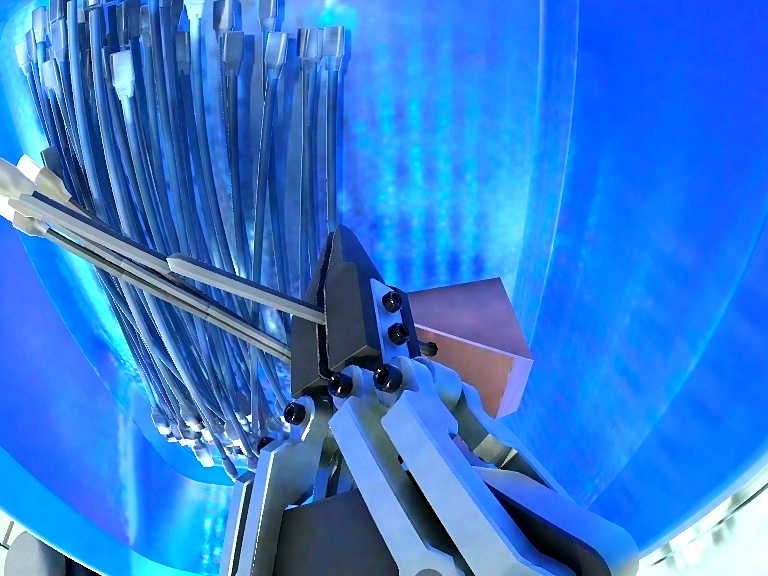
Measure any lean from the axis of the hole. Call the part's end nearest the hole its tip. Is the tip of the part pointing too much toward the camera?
Yes
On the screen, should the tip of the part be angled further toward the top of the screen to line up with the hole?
Yes
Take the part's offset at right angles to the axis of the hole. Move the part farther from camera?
No
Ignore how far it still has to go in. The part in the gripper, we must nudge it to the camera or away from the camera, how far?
To the camera, 2.0 mm.
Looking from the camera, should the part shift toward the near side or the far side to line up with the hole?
Near side
